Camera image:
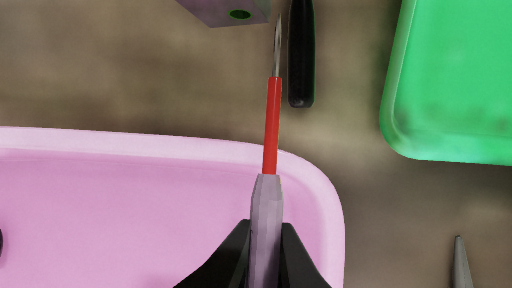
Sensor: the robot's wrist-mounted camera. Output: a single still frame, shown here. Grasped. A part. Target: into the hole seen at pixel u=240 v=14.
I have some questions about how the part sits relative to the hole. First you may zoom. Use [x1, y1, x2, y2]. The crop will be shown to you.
[200, 0, 370, 170]
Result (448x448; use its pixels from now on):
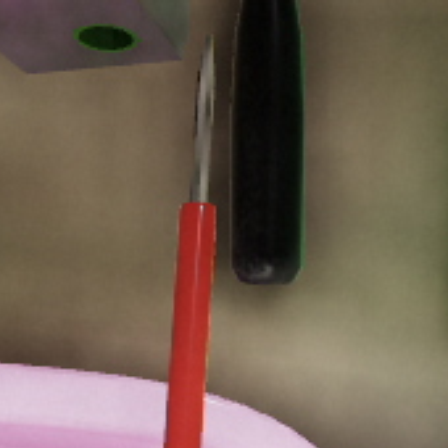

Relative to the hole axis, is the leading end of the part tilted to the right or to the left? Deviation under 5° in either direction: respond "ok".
ok

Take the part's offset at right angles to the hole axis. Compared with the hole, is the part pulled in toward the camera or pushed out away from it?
Pulled in

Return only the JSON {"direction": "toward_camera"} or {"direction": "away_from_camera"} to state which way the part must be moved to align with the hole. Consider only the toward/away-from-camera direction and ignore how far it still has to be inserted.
{"direction": "away_from_camera"}

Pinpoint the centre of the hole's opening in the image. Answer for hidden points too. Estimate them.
(105, 38)

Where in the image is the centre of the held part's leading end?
(208, 37)

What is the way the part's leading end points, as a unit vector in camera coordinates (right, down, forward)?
[0.07, -1.00, 0.05]

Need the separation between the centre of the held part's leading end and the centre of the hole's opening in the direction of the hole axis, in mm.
0

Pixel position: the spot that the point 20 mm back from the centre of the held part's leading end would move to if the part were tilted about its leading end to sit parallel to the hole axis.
(200, 191)

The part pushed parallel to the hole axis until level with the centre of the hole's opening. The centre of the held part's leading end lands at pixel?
(208, 36)
